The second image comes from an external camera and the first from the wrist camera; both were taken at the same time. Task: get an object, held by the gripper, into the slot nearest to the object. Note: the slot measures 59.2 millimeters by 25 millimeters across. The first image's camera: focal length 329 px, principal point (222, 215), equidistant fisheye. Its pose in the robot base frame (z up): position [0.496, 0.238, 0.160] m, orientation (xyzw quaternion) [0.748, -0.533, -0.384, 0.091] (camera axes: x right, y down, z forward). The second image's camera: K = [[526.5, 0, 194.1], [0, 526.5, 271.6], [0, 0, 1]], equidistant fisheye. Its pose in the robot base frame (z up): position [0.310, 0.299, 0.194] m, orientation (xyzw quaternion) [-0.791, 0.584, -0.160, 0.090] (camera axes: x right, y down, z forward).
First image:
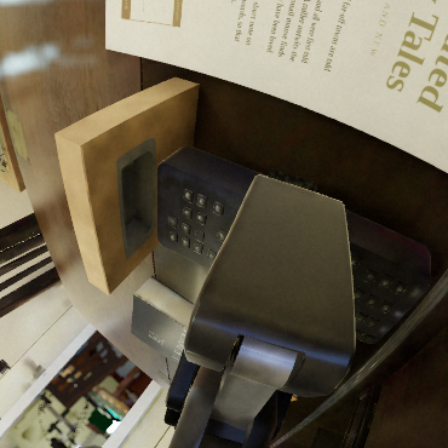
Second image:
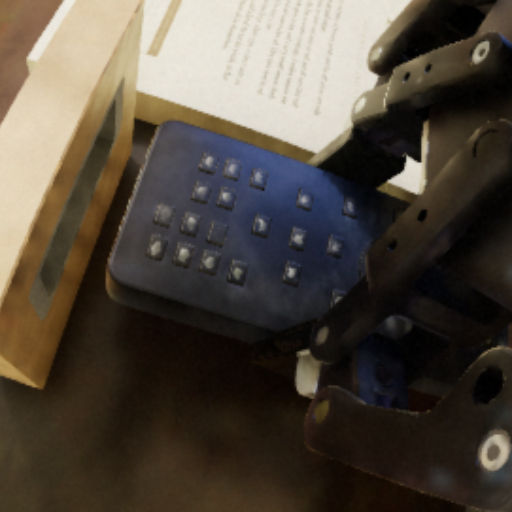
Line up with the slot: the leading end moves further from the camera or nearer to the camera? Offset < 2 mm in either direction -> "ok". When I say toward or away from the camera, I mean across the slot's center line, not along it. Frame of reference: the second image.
nearer
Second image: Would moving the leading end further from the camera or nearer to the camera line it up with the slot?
nearer
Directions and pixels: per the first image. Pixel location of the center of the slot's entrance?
(138, 202)
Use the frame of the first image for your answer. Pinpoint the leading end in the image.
(168, 195)
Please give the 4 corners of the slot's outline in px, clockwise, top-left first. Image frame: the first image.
(120, 169), (152, 147), (152, 227), (127, 251)
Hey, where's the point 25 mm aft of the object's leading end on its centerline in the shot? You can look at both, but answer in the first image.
(207, 213)
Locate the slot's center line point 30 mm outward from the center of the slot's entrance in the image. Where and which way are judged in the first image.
(183, 225)
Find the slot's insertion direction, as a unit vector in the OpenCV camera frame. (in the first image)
[-0.87, -0.41, 0.27]
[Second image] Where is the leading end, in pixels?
(131, 205)
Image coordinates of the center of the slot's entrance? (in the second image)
(81, 196)
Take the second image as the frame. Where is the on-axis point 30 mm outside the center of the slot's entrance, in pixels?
(179, 226)
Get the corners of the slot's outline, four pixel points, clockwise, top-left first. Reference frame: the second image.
(116, 94), (114, 140), (50, 300), (39, 273)
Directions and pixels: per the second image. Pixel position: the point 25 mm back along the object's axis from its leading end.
(207, 229)
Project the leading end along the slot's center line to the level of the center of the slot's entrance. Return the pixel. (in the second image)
(90, 192)
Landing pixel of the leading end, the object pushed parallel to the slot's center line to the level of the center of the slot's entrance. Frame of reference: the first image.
(148, 185)
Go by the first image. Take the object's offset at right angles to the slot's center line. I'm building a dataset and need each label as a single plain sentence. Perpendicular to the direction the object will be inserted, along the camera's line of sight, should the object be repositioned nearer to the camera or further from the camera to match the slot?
It should be repositioned nearer to the camera.
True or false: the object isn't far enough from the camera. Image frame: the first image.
False
